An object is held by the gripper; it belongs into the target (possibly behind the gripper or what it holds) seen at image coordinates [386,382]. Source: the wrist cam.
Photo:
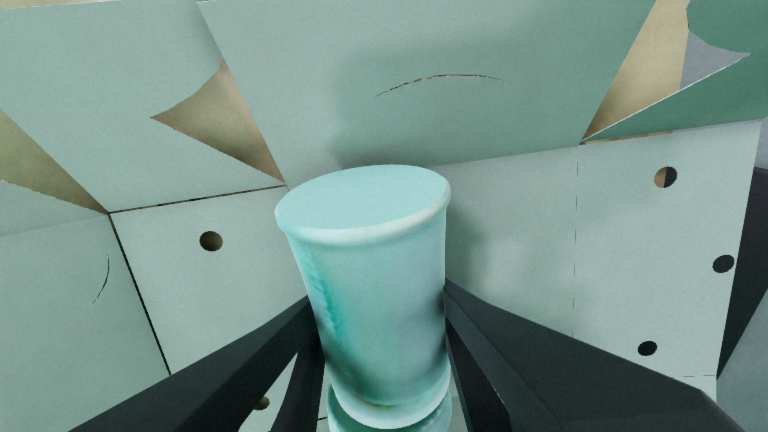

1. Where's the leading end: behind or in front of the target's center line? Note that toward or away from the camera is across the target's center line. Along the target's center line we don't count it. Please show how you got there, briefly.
Leading end at (390, 366), target at (386, 382)
Gap along the axis ≈ 10.3 mm
Pushed straight in, it lands at (393, 387)
Its miss has a component of 6.0 px toward the viewer
Scale that way ≈ 1.92 px/mm
Offset = 6.0 / 1.92 = 3.1 mm
So: In front

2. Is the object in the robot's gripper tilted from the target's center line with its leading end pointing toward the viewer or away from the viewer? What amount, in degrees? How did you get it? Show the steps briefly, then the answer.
If it were straight, the object would be seen about 49° from end-on
It's seen about 38° from end-on
Its tail end leans 49 - 38 = 11° toward the viewer, so its leading end points away from the viewer
So: 11° away
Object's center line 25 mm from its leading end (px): (383, 320)
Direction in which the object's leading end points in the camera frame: [0.12, 0.89, 0.43]
